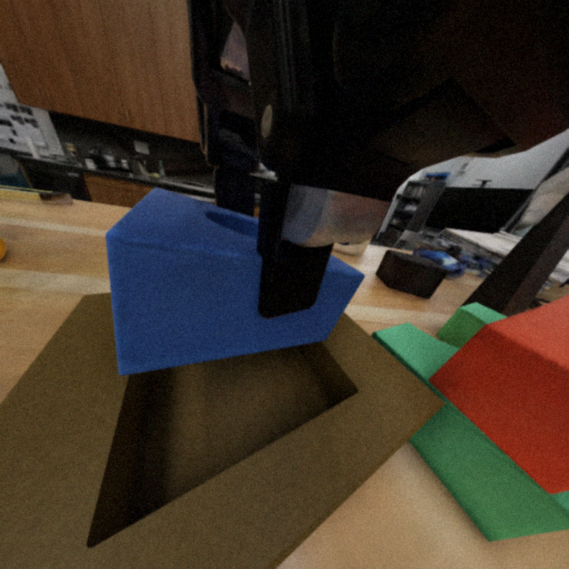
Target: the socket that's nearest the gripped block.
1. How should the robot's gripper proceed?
Swing the gripped block's tail end 11.6° left and 2.6° closer to the camera, pivoting on its lower end. Move the gripped block 2.9 mm right and 23.0 mm closer to the camera. Then guide it straight in.
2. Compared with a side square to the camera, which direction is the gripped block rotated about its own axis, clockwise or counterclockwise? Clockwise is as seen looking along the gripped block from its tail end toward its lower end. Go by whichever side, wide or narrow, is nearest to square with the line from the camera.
counterclockwise
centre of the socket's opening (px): [238, 342]
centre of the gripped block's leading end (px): [233, 296]
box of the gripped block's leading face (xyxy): [116, 257, 326, 379]
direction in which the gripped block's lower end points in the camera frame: [-0.34, 0.85, 0.40]
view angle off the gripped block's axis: 57.6°
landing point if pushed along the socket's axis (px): [233, 310]
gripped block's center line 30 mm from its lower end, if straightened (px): [233, 241]
